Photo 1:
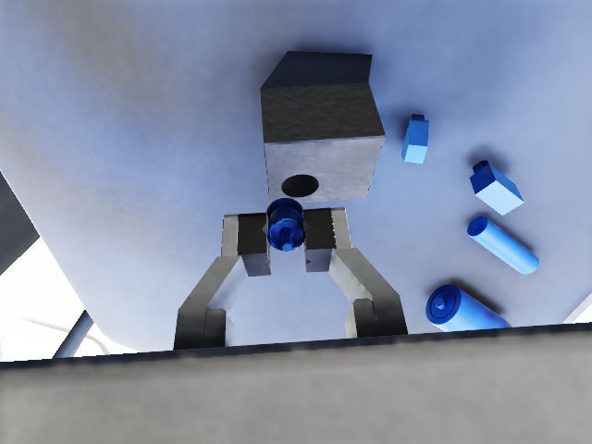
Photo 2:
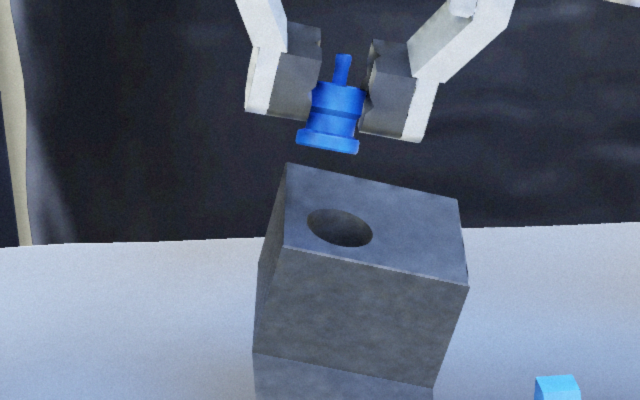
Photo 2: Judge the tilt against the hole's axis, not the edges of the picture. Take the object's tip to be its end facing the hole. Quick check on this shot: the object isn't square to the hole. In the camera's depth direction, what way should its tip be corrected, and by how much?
Away from the camera, 27.3°
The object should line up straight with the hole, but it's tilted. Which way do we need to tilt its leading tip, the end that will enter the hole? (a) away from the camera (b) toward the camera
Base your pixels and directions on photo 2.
a
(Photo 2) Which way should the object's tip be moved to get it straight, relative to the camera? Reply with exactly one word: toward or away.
away
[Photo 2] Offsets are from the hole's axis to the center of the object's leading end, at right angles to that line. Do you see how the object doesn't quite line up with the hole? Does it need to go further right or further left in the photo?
It needs to go further right.
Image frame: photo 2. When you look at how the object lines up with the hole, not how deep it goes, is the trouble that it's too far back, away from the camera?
Yes
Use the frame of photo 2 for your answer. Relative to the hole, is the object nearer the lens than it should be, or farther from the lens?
Farther
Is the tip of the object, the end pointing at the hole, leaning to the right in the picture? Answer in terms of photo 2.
Yes
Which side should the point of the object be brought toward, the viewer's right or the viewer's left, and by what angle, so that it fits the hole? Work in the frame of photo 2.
The viewer's left, 6.0°
